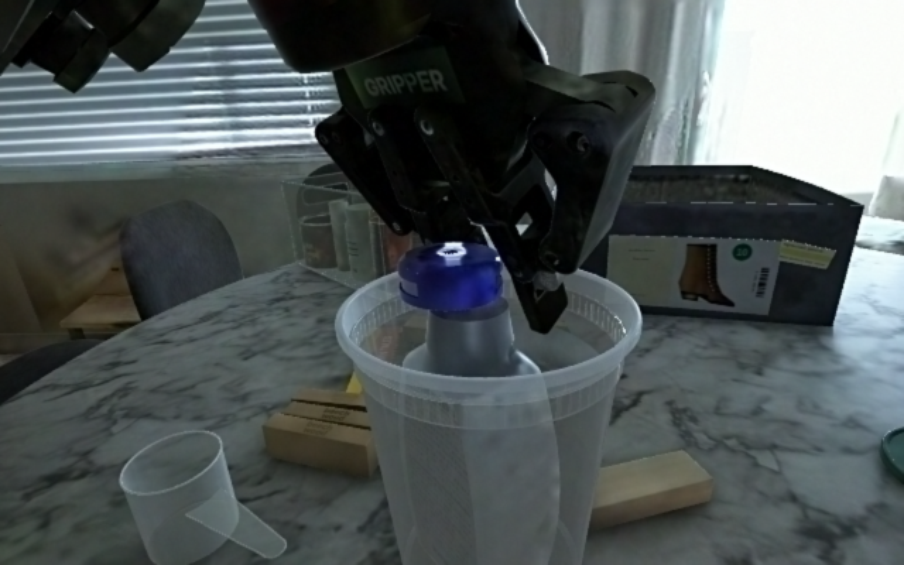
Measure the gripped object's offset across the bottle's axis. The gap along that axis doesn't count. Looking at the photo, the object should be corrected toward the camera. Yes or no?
Yes
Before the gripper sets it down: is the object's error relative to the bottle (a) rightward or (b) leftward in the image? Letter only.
b
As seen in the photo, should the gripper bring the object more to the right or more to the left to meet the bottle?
It should bring it more to the right.
